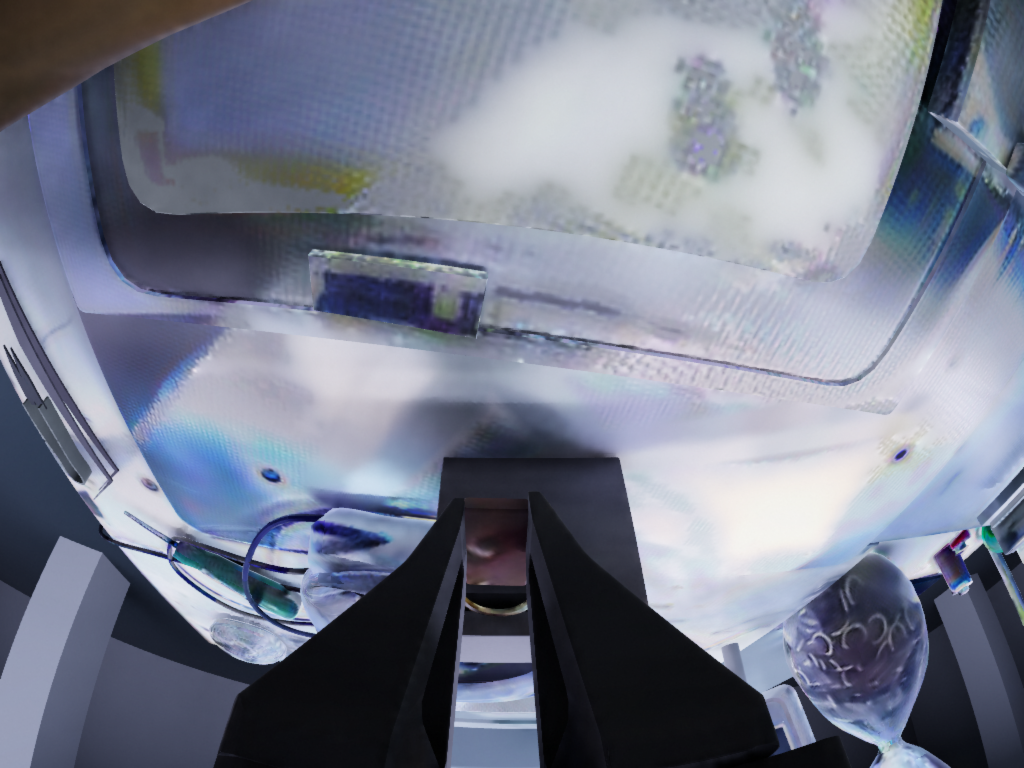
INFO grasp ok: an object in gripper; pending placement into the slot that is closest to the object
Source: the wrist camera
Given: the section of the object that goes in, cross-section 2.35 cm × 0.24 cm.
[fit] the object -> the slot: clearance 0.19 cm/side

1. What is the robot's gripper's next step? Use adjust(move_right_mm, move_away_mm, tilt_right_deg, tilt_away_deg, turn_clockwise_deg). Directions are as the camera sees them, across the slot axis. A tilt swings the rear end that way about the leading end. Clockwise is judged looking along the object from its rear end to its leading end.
adjust(-0.1, 4.4, 0, -12, -2)
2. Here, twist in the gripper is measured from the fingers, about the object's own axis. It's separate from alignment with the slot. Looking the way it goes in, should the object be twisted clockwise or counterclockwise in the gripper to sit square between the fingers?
It should be twisted counterclockwise in the gripper.
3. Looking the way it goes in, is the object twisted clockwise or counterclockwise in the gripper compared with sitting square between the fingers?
It's twisted clockwise in the gripper.
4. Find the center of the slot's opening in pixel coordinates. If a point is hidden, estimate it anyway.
[496, 602]
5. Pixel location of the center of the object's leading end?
[497, 615]
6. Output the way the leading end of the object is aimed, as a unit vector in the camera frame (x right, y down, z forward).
[-0.02, 0.88, 0.48]
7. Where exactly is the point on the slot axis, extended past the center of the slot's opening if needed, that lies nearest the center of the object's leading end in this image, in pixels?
[496, 601]
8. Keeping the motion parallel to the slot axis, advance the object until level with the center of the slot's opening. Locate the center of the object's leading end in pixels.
[497, 615]
